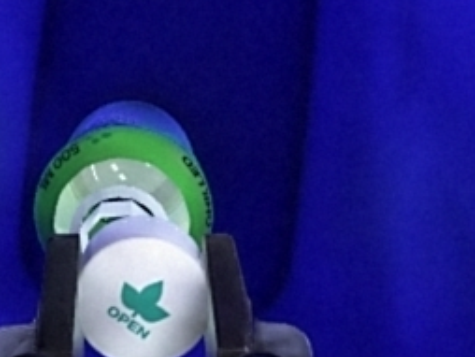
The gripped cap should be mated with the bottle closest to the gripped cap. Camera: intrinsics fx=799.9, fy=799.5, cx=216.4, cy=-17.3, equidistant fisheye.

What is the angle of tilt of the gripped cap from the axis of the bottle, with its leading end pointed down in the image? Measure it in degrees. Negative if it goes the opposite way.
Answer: -1.1
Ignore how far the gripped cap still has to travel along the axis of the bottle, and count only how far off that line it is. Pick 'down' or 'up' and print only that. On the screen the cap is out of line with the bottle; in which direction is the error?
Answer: up
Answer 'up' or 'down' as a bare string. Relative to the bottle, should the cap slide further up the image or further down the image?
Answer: down
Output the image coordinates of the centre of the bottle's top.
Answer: (118, 249)
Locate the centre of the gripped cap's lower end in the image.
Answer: (141, 276)
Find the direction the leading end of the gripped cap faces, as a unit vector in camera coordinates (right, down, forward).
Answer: [-0.10, 0.07, 0.99]
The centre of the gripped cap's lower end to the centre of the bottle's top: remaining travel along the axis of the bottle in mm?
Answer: Unclear when looking along the axis: about 44 to 69 mm. A look from the side would help.
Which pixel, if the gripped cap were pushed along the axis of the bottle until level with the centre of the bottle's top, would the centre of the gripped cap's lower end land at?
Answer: (142, 231)
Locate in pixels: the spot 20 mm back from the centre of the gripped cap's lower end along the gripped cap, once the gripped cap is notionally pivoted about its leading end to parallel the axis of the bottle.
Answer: (141, 301)
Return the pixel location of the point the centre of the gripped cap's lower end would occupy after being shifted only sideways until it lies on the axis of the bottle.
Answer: (111, 297)
